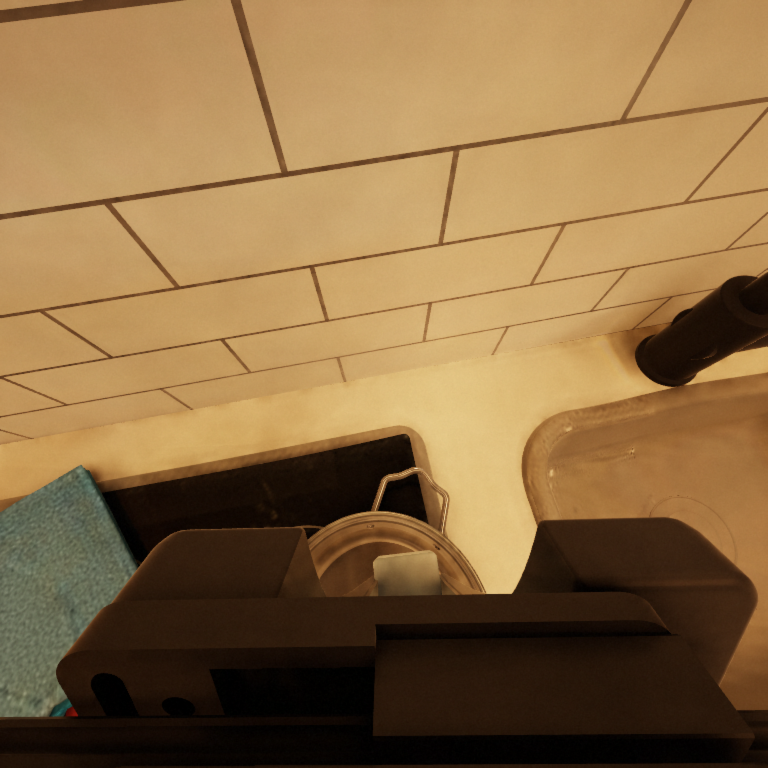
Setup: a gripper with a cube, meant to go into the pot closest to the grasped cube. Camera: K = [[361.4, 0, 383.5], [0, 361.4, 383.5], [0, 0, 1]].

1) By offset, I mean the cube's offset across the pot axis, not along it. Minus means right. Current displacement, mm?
-12.4 mm
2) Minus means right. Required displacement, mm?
12.4 mm
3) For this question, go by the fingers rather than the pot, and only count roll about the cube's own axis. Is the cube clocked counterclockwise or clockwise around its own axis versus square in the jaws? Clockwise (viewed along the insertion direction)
Counterclockwise
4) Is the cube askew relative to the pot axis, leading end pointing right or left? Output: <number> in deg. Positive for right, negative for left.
+1
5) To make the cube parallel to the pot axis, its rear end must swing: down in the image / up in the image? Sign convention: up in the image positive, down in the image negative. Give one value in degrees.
+1
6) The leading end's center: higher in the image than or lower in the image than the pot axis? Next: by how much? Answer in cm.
Higher, 2.14 cm
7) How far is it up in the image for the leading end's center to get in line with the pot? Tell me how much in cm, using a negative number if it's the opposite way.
-2.14
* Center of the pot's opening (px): [378, 640]
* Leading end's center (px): [407, 583]
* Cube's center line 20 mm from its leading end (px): [408, 591]
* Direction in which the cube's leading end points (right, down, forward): [0.04, 0.37, 0.93]
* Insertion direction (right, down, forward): [0.02, 0.39, 0.92]
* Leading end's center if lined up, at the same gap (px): [377, 644]
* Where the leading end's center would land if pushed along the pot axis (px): [406, 581]
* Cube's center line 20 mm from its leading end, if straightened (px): [409, 589]
